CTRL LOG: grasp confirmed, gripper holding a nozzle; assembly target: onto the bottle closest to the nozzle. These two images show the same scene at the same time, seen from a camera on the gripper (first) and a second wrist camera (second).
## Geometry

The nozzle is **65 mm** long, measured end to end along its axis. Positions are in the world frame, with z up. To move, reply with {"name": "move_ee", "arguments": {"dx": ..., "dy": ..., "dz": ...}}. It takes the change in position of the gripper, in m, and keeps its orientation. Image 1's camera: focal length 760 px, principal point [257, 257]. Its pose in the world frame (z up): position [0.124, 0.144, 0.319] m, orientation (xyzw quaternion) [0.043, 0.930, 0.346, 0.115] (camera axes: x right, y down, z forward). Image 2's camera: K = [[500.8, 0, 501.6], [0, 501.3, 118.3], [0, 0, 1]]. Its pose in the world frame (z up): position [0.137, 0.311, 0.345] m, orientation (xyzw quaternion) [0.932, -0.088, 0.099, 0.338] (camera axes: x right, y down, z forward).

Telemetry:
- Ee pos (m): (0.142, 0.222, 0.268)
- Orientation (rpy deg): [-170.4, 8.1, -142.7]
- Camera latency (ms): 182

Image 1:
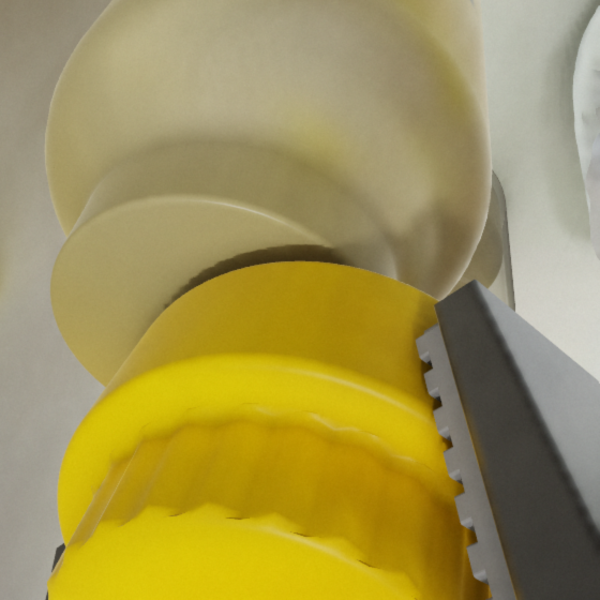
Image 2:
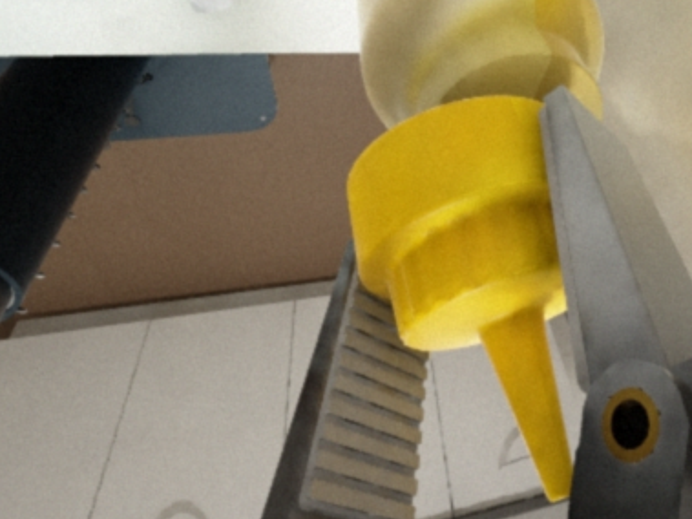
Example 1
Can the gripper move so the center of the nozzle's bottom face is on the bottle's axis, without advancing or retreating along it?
{"name": "move_ee", "arguments": {"dx": 0.016, "dy": -0.005, "dz": 0.000}}
